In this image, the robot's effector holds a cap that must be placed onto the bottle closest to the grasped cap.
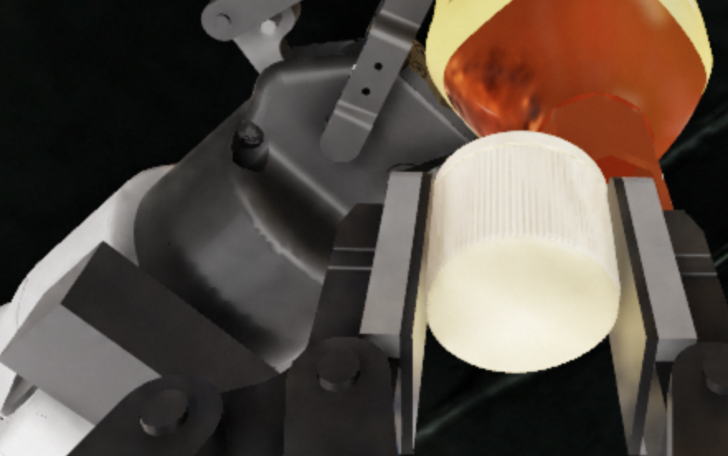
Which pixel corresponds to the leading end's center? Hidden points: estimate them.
(520, 198)
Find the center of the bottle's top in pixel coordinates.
(606, 208)
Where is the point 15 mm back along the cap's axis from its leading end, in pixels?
(522, 261)
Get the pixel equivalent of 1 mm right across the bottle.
5.5
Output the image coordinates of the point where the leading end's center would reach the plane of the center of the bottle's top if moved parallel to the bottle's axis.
(520, 186)
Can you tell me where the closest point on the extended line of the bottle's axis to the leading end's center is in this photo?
(608, 220)
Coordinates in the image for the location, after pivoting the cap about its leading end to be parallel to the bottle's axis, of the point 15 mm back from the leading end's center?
(523, 250)
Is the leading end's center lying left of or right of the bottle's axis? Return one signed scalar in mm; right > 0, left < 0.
-14.8
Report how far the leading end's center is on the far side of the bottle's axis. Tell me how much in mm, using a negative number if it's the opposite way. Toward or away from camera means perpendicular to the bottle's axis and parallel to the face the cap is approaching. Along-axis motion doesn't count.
-6.9
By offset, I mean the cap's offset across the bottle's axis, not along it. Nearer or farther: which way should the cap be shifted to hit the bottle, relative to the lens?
Farther
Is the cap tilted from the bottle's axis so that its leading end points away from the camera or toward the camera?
Toward
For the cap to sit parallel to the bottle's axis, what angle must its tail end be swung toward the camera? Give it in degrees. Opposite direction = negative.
8
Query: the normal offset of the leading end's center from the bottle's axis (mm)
16.3
